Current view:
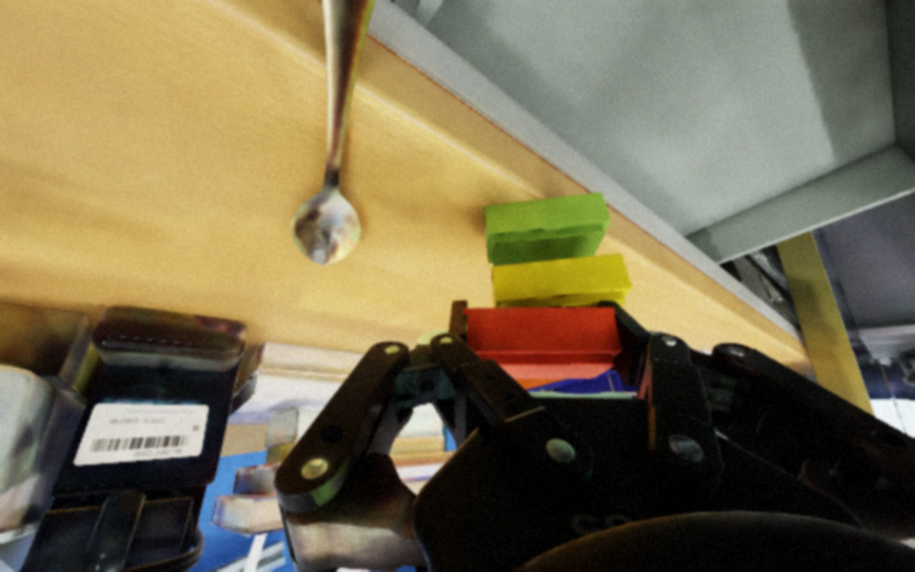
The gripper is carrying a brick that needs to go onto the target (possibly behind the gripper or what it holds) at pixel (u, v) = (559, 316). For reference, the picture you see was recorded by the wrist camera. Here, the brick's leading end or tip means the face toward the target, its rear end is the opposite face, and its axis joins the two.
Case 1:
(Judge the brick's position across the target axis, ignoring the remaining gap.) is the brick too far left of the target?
yes

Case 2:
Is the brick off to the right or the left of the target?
It's off to the left.

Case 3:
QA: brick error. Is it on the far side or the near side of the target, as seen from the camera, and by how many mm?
Near side, 17 mm

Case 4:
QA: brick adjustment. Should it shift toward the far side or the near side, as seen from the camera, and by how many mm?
Far side, 17 mm

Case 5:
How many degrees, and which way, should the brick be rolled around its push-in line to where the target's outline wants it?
5° counterclockwise.

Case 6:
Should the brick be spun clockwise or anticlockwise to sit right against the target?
anticlockwise

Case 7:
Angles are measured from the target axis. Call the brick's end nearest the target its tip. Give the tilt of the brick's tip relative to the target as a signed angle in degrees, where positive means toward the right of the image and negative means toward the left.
+3°
